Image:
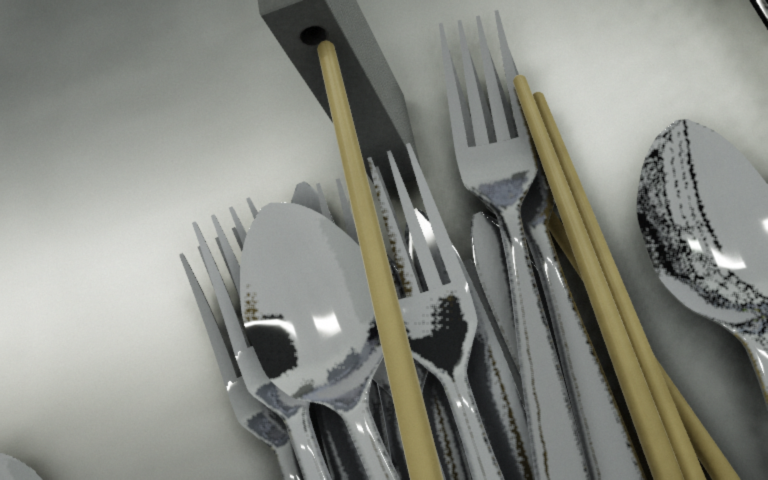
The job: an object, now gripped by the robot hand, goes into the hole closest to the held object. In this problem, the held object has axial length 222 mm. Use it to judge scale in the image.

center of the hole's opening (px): (313, 35)
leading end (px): (324, 43)
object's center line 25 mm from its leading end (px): (347, 139)
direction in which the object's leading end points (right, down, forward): [-0.22, -0.92, 0.33]
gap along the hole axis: 0.2 cm
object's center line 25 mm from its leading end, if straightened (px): (341, 132)
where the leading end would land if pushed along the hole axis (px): (323, 38)
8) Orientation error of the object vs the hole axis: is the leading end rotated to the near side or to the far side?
near side
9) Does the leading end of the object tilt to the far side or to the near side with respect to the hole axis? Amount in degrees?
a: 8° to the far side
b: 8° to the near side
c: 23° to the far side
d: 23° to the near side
b
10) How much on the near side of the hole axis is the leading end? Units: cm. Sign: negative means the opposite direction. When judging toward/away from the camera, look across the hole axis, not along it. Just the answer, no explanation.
-0.2
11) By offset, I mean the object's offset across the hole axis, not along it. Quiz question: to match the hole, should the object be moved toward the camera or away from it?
Toward it
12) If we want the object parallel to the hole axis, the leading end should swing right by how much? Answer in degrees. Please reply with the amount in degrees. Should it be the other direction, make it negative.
2
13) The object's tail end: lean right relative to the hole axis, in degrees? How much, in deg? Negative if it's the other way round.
2
